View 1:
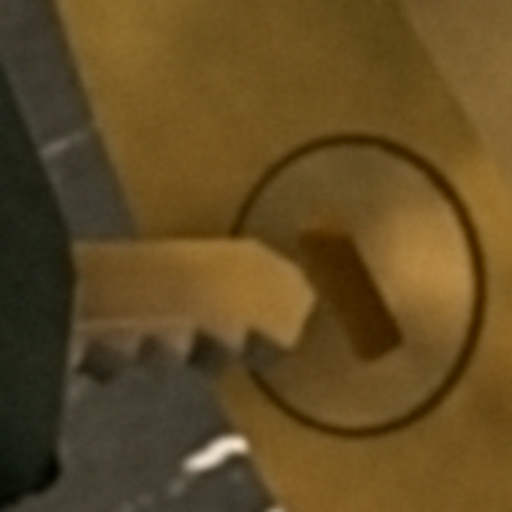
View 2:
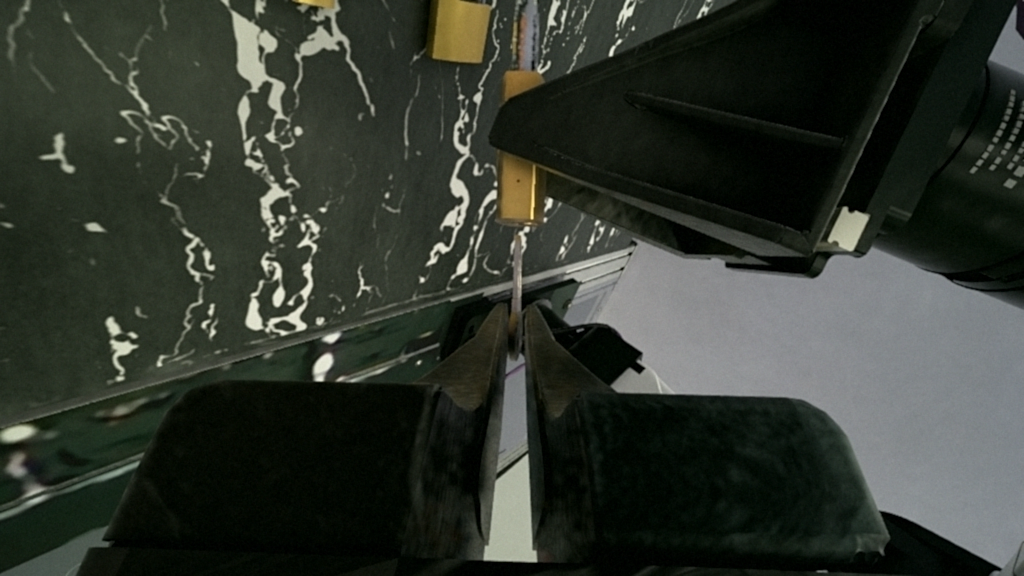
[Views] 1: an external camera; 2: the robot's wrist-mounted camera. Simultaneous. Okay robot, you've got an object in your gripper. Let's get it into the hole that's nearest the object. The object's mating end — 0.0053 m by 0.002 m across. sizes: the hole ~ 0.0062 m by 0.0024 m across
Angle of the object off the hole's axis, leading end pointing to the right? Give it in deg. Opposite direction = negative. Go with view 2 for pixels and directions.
-0.6
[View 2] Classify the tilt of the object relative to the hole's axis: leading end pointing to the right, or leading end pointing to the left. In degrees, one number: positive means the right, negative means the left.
-0.6
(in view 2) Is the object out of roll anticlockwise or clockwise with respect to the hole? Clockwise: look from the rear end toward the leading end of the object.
anticlockwise
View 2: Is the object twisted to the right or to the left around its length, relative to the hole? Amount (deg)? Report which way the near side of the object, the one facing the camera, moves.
left, 7.7°
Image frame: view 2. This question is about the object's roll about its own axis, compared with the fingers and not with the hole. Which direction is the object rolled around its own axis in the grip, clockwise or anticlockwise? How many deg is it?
anticlockwise, 10.0°
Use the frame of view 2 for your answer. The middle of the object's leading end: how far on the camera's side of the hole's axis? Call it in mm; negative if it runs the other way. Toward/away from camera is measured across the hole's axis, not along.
0.3
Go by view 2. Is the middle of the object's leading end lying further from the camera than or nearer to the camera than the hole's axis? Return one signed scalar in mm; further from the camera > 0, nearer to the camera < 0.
-0.3
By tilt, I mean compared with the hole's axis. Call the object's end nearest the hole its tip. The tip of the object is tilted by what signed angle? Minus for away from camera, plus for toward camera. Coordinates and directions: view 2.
-2.5°
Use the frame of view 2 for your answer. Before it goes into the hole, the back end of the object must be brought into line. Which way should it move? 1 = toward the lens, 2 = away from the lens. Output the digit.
2
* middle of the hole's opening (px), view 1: (349, 287)
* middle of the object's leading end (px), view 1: (290, 292)
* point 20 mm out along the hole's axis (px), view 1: (63, 327)
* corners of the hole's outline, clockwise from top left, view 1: (290, 234), (334, 202), (409, 340), (364, 371)
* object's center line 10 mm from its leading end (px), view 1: (145, 299)
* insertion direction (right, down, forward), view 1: [0.59, -0.19, 0.79]
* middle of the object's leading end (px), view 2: (518, 235)
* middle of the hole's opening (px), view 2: (520, 224)
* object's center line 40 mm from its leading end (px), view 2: (514, 355)
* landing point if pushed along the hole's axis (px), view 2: (518, 224)
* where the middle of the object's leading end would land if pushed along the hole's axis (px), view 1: (337, 285)
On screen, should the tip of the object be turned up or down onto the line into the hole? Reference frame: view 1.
up
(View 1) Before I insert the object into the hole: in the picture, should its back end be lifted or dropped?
Dropped
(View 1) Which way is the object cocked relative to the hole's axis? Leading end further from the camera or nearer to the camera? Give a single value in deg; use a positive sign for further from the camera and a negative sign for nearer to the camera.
-0.4
